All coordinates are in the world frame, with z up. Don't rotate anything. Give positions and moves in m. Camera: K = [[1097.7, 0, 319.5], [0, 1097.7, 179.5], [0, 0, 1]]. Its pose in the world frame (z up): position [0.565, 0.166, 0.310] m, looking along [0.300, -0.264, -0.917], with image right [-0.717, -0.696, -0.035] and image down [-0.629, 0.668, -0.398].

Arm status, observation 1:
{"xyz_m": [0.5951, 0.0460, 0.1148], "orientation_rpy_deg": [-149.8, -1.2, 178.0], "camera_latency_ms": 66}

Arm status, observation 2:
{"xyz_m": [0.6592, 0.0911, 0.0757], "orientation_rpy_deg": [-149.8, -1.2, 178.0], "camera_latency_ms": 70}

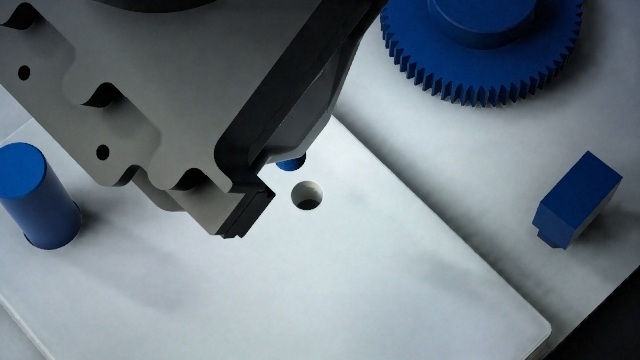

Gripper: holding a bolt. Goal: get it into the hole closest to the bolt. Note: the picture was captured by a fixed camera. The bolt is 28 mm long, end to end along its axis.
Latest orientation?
[-149.8, -1.2, 178.0]
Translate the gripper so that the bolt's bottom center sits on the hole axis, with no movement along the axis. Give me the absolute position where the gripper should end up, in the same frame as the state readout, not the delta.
[0.6596, 0.0867, 0.0757]
